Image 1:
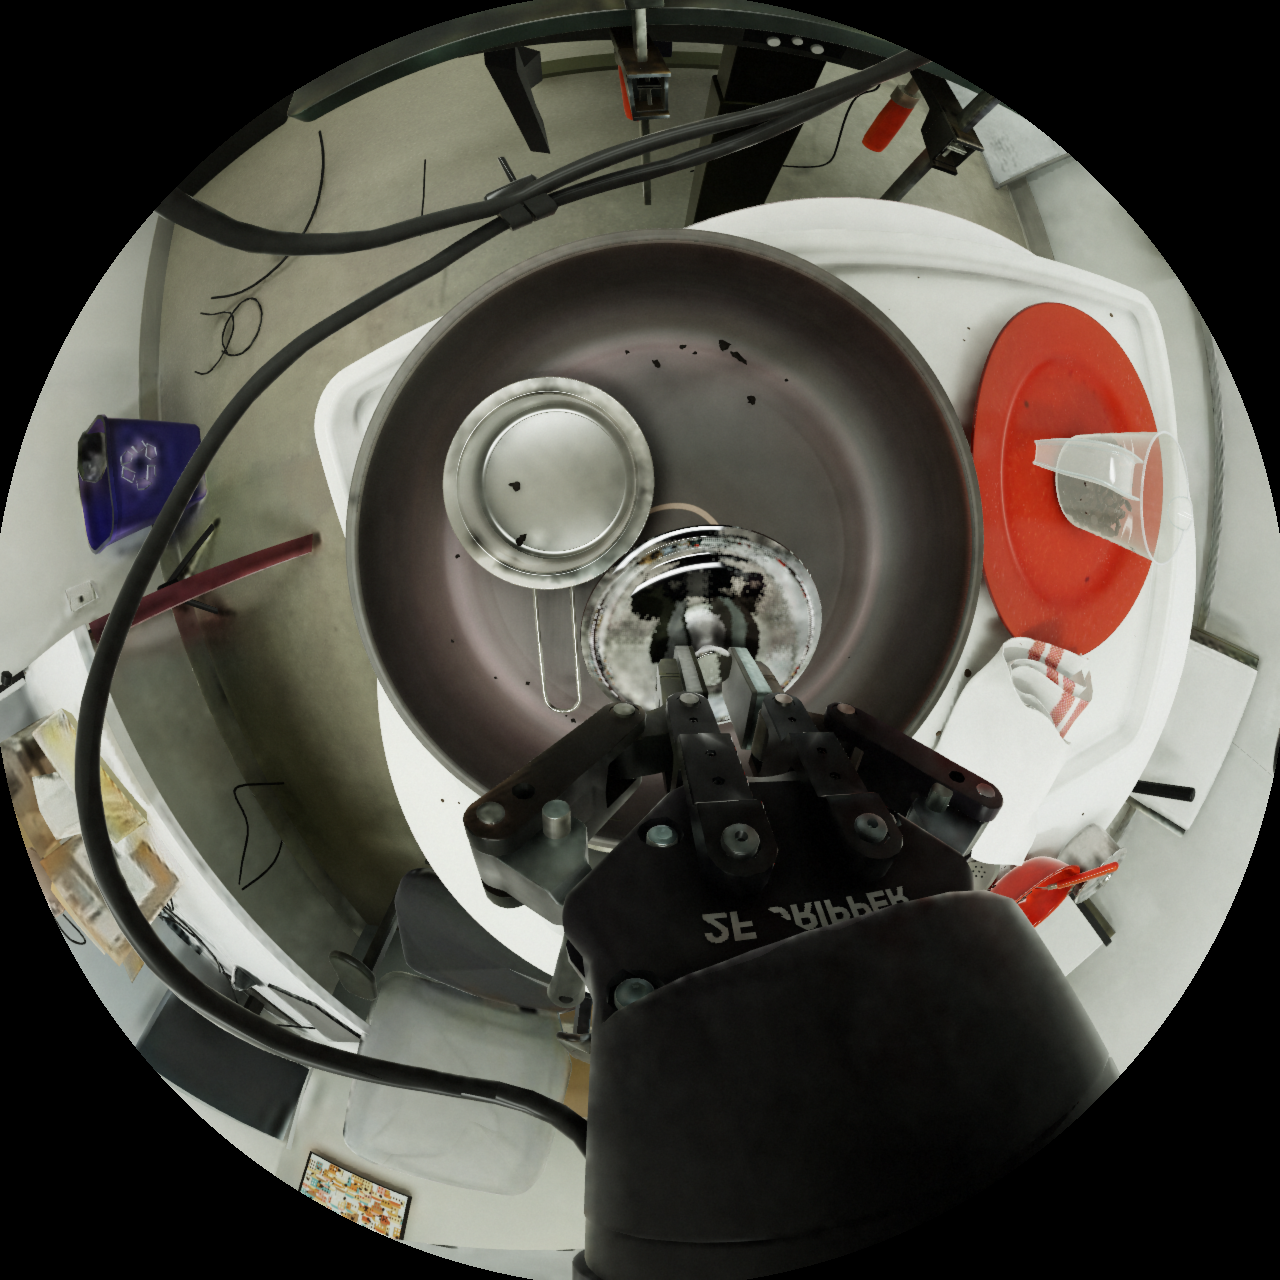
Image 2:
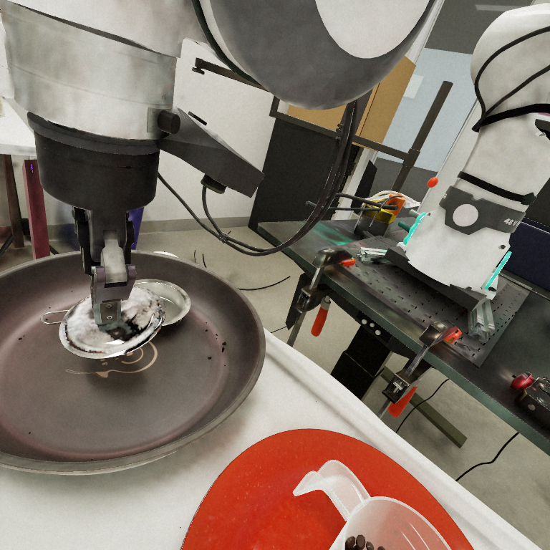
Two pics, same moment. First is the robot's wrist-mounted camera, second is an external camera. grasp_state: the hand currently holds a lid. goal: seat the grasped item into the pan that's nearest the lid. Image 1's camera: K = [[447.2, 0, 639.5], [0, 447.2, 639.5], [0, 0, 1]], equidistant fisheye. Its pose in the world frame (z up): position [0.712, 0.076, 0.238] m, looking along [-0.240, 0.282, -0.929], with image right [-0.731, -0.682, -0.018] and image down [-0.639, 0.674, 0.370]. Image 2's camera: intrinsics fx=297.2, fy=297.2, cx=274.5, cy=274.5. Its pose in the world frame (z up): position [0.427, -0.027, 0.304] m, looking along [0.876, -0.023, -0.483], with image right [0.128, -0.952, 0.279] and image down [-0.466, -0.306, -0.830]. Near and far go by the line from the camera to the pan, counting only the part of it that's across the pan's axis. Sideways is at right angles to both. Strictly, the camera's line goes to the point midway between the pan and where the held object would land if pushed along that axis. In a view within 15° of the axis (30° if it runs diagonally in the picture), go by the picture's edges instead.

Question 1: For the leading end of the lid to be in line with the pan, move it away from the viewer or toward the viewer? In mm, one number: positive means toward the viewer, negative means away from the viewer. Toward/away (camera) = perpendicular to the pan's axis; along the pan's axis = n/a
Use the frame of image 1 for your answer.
+19.0
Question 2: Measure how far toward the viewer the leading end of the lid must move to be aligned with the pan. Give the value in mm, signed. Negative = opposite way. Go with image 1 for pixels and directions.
+19.0
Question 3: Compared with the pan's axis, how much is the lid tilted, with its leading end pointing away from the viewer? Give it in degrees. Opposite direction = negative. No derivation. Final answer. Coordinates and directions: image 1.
-14
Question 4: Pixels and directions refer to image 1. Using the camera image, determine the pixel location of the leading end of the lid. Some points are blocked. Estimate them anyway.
[704, 640]
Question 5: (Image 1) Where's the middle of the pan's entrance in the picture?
[676, 589]
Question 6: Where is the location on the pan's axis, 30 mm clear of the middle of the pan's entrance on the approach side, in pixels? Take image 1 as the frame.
[681, 612]
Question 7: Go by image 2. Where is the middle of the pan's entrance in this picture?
[129, 318]
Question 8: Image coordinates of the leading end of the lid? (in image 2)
[115, 318]
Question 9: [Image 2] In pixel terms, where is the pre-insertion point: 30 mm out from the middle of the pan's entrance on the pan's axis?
[131, 297]
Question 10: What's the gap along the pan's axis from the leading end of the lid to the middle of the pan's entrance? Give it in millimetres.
13.7 mm
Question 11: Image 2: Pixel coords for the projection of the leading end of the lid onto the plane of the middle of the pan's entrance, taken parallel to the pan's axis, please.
[115, 328]
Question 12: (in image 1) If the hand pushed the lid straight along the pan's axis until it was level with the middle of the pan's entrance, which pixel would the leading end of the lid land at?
[700, 628]
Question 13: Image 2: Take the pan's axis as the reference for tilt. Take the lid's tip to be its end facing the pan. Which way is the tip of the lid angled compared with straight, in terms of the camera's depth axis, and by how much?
Away from the camera, 6°
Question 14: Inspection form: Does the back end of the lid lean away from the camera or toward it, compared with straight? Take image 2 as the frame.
The back end leans 6° toward the camera.
